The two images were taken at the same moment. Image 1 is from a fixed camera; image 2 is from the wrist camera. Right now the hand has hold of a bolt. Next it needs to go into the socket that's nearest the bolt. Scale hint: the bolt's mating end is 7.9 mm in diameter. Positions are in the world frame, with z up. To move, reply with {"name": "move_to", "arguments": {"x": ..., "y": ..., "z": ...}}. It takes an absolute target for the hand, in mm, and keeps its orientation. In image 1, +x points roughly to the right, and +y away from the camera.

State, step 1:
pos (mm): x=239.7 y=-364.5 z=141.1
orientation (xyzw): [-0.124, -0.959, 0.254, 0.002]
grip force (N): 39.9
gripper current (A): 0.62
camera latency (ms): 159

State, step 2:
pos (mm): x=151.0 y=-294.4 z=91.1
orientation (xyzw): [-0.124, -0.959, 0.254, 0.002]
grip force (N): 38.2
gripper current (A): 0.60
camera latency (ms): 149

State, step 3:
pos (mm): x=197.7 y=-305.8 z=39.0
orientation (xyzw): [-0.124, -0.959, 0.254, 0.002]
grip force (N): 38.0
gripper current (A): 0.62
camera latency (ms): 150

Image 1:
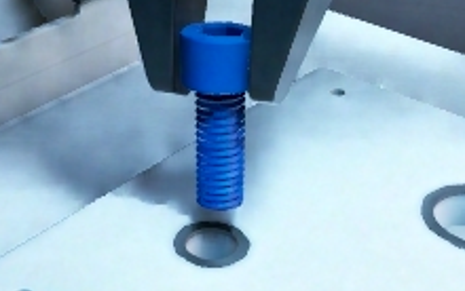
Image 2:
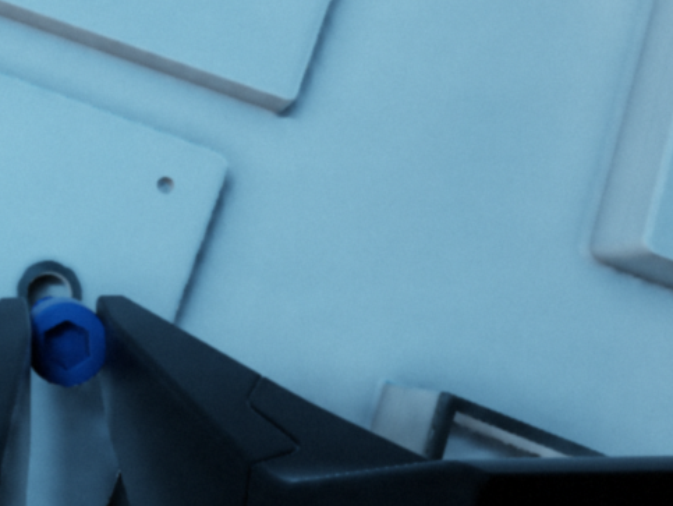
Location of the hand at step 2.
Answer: x=151.0 y=-294.4 z=91.1
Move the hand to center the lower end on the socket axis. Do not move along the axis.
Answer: {"name": "move_to", "arguments": {"x": 196.5, "y": -310.3, "z": 39.0}}
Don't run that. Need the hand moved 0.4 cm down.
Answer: {"name": "move_to", "arguments": {"x": 197.7, "y": -305.8, "z": 35.0}}
